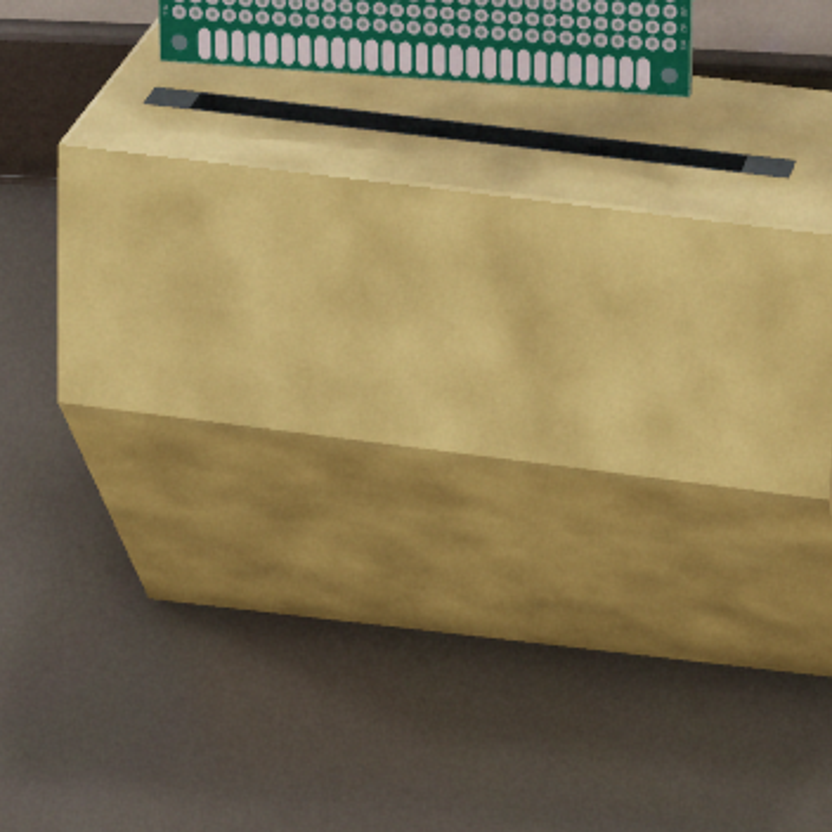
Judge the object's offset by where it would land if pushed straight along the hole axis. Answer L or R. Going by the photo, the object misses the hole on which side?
L

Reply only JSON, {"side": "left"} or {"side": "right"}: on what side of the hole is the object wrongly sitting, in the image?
{"side": "left"}

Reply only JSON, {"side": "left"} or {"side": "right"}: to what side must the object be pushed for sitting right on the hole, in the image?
{"side": "right"}

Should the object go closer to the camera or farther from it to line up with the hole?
Farther

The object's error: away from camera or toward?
Toward the camera.

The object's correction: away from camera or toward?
Away from the camera.

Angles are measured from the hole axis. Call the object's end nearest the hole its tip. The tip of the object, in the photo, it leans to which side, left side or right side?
right

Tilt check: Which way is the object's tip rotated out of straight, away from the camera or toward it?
The tip is rotated 1.9° toward the camera.
